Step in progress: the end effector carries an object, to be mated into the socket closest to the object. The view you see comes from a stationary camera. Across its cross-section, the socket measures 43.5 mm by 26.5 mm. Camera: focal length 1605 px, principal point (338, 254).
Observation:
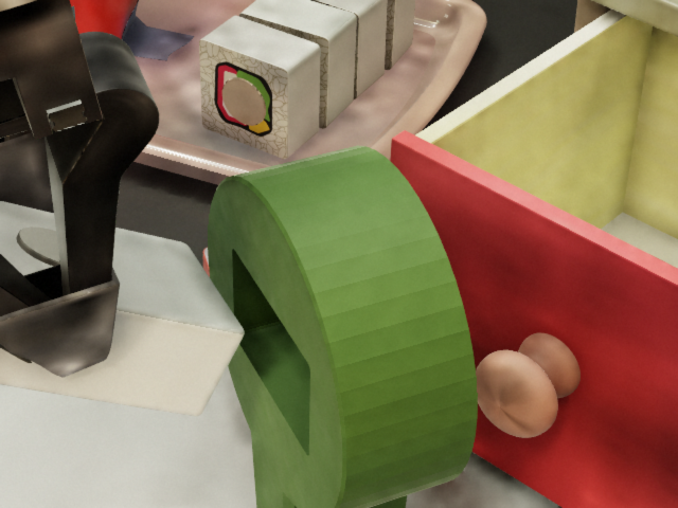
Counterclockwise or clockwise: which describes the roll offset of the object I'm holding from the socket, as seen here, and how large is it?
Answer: Counterclockwise, 5°.

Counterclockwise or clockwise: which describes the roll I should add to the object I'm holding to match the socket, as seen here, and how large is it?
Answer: Clockwise, 5°.

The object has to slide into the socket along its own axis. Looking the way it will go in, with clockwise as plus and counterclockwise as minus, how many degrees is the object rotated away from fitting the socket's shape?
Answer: -5°

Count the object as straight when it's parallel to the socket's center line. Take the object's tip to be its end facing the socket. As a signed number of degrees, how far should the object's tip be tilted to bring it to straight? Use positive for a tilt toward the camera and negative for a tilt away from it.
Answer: +18°

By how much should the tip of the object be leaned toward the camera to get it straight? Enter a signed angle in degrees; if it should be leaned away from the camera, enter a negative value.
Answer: 18°

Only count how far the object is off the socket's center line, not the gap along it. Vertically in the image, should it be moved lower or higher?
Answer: Lower

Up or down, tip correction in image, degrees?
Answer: Up 23°

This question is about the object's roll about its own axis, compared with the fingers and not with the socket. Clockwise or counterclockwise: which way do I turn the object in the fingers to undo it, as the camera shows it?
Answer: clockwise

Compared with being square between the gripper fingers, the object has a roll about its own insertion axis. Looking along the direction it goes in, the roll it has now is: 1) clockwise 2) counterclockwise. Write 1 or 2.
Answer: 2

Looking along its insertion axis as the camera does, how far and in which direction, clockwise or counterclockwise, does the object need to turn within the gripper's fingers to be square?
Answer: It needs to turn 6° clockwise in the fingers.

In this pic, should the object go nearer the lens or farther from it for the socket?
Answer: Nearer

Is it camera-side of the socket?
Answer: No.

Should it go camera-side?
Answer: Yes.
